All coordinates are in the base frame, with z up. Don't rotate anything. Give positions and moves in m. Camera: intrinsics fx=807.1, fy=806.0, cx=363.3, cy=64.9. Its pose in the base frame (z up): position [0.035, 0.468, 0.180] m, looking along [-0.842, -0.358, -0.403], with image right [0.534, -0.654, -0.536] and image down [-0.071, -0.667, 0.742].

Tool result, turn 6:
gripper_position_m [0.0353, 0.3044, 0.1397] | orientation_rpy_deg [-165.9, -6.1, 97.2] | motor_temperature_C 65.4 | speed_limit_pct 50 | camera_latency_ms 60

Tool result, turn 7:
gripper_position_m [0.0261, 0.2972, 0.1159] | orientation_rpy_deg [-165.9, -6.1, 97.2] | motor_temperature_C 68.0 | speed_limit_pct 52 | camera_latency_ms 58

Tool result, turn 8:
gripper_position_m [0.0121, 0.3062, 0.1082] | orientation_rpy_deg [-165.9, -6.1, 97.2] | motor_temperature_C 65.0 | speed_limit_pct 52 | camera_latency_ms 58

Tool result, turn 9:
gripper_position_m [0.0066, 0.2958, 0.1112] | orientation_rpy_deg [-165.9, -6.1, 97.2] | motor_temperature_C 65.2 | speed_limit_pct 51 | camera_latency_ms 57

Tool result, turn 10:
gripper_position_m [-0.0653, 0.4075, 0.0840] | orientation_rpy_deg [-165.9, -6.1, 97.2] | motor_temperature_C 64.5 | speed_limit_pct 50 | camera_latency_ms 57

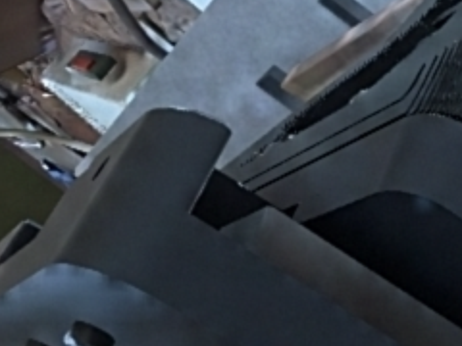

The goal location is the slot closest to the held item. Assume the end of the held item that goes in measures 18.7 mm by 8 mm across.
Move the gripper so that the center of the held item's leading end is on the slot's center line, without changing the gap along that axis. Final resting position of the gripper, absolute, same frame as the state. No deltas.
[-0.0664, 0.4114, 0.0799]
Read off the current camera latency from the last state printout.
57 ms
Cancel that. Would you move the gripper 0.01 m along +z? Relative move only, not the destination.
[0.0000, 0.0000, 0.0100]
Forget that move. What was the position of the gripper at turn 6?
[0.0353, 0.3044, 0.1397]
